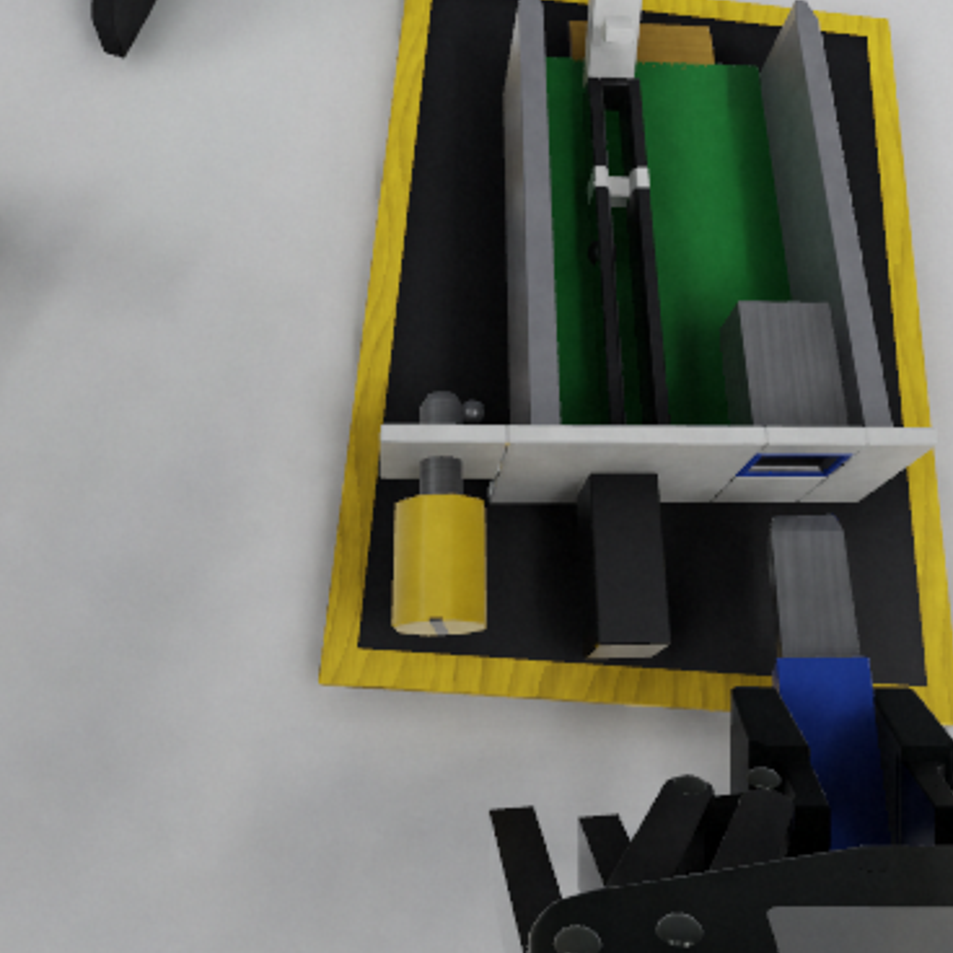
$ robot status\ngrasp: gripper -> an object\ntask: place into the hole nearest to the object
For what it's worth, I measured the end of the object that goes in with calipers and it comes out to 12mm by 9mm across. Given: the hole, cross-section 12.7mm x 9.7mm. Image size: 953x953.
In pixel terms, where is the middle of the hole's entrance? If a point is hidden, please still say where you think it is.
(793, 466)

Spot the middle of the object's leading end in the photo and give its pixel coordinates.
(802, 521)

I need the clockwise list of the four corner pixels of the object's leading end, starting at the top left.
(770, 514), (837, 513), (833, 528), (768, 529)

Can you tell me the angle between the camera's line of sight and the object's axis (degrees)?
72.2°

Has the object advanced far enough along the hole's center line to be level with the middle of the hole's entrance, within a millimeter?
no

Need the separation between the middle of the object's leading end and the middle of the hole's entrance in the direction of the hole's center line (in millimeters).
9 mm

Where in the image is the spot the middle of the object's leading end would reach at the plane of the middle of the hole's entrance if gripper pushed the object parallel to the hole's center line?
(794, 466)

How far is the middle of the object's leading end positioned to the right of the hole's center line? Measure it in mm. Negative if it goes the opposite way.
0

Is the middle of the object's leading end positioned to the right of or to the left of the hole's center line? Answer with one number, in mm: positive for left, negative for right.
0

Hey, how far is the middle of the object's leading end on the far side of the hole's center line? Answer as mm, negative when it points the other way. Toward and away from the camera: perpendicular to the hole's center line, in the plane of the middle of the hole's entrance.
0

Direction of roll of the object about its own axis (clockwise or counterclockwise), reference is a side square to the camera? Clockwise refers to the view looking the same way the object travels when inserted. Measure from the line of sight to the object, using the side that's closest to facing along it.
clockwise

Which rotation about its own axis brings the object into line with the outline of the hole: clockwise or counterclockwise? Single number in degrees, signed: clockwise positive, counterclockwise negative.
12.8

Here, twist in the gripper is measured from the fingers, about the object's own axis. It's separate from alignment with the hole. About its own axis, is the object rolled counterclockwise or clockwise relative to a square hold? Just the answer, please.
counterclockwise

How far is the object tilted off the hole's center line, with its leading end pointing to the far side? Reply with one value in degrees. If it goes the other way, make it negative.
5.2

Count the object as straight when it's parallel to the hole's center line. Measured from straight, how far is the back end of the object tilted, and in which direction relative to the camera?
5.2°, toward the camera
